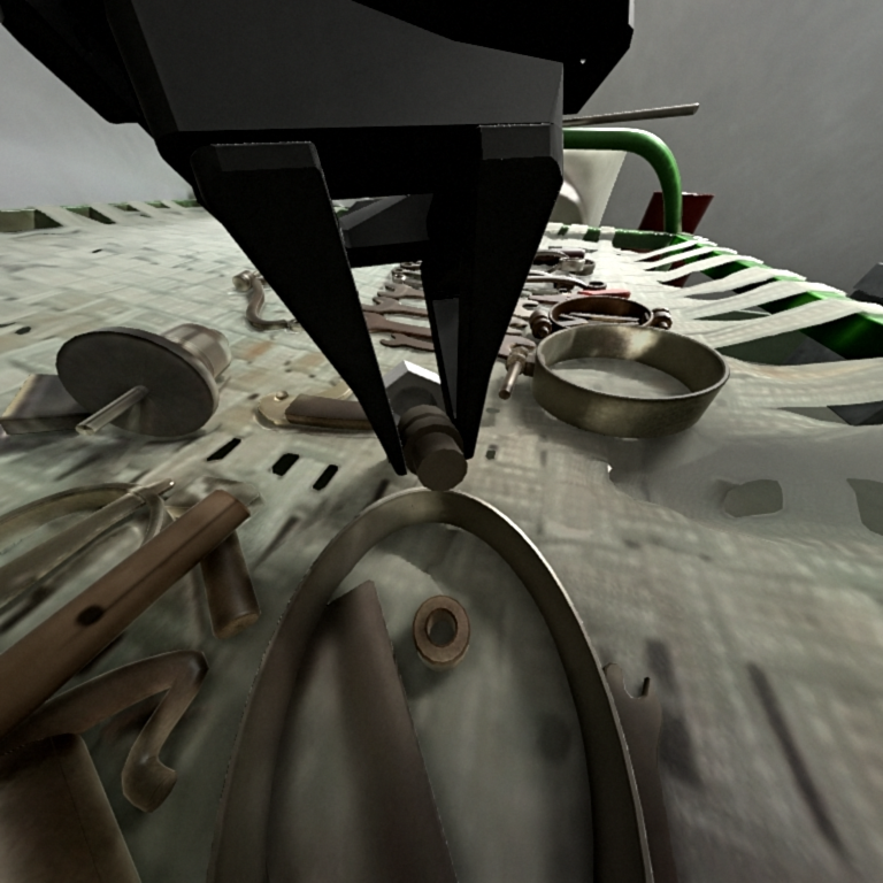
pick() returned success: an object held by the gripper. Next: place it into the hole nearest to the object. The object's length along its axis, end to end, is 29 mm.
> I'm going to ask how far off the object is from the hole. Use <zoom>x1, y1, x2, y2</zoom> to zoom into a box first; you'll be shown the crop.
<zoom>340, 340, 520, 520</zoom>
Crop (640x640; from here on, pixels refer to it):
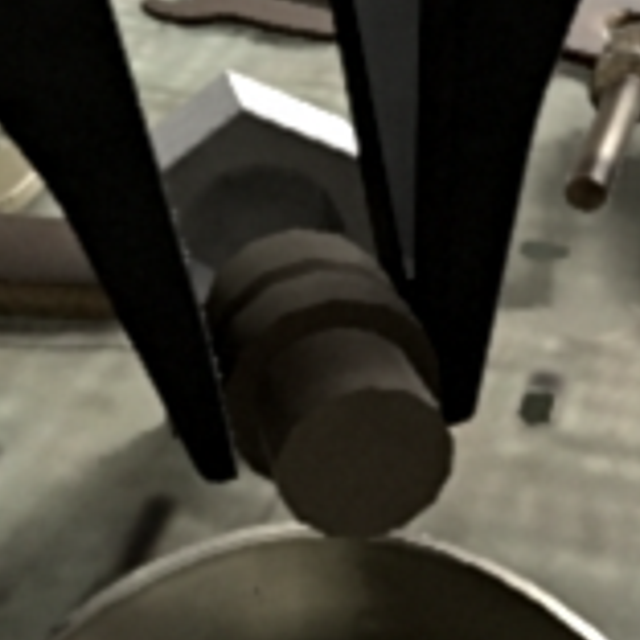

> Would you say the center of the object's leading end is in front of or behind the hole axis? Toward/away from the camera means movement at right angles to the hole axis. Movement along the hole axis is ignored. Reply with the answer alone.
in front

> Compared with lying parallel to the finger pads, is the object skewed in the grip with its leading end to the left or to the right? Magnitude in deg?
right, 1 degree

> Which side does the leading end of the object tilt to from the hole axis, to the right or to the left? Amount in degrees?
left, 1 degree

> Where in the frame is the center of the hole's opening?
(262, 247)

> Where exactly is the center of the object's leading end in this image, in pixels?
(298, 320)

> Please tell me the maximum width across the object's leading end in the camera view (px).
194 px

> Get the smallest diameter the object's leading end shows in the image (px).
170 px

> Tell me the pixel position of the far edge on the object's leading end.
(327, 397)

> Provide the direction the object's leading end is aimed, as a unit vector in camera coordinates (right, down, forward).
[-0.25, -0.47, 0.85]

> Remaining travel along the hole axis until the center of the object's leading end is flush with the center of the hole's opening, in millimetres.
33 mm

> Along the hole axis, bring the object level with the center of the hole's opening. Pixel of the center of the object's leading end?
(259, 219)
